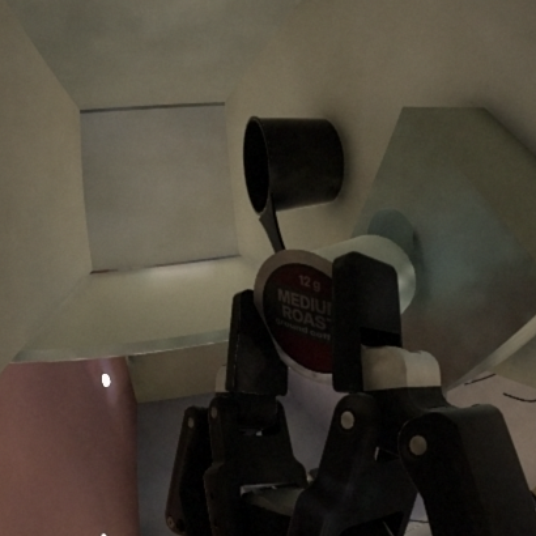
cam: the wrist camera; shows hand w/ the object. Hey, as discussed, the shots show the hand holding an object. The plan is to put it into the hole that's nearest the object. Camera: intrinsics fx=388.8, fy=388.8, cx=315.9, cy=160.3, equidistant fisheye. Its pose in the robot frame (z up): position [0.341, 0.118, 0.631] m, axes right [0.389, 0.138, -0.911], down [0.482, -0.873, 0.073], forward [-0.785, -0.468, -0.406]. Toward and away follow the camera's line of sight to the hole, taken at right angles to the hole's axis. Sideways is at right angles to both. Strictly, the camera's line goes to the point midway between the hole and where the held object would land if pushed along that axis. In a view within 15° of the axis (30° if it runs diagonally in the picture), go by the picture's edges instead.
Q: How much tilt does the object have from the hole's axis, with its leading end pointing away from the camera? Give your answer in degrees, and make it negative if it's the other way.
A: 26
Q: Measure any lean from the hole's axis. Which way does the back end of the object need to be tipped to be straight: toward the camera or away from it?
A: The back end needs to be tipped away from the camera.
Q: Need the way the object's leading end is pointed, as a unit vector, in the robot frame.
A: [-0.42, -0.20, -0.88]
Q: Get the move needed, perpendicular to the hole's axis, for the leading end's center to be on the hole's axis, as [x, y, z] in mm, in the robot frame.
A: [-4.2, 5.0, 0.0]
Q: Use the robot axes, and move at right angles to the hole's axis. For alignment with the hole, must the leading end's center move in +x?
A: no
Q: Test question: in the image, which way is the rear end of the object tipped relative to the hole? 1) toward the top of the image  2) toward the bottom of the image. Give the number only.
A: 2
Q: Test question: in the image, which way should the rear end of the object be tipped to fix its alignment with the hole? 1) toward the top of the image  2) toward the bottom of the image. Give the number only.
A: 1
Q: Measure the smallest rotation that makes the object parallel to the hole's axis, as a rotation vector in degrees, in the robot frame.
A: [12, -25, 0]
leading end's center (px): (376, 275)
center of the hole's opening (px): (392, 256)
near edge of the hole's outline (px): (421, 247)
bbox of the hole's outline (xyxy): [366, 208, 423, 303]
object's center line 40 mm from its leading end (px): (316, 315)
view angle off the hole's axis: 57 deg
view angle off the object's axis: 36 deg
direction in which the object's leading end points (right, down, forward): [0.61, -0.10, 0.79]
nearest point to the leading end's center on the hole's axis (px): (374, 260)
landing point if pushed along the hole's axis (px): (394, 271)
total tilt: 28 deg
